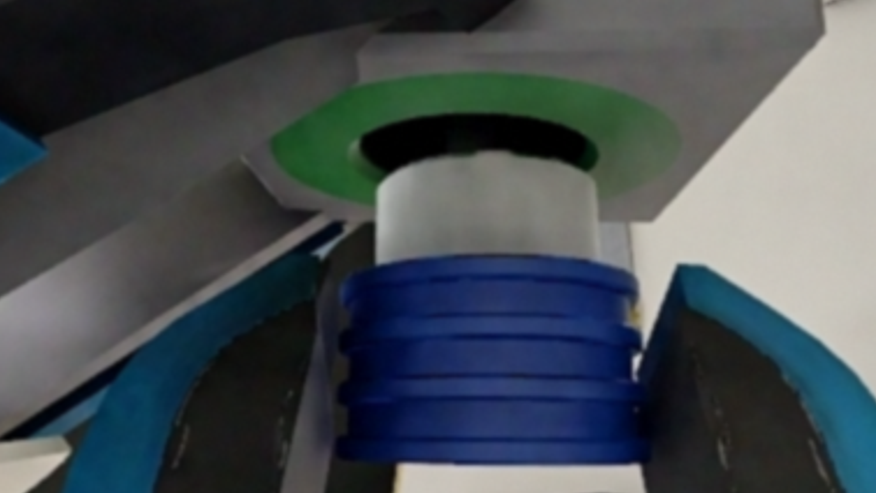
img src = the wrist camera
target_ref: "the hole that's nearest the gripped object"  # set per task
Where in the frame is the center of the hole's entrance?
[469, 160]
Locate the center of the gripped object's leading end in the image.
[484, 187]
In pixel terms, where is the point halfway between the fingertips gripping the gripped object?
[491, 329]
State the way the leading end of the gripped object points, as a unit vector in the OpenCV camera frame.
[0.01, -0.97, 0.25]
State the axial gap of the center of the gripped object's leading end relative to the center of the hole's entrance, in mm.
3 mm
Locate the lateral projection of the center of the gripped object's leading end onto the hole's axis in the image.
[469, 181]
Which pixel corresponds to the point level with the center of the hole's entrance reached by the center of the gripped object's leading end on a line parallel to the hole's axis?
[484, 167]
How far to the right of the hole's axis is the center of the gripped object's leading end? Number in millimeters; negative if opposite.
2
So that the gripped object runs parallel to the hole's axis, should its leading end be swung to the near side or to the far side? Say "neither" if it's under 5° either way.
neither
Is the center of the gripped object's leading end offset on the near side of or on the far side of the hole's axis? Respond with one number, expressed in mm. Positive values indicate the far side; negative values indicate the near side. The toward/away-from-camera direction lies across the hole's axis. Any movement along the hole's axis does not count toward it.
3
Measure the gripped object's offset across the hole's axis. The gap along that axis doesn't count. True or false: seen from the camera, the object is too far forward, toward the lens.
False
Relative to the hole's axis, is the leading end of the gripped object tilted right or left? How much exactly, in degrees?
Left, 0.5°
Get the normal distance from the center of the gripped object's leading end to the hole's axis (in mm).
4 mm
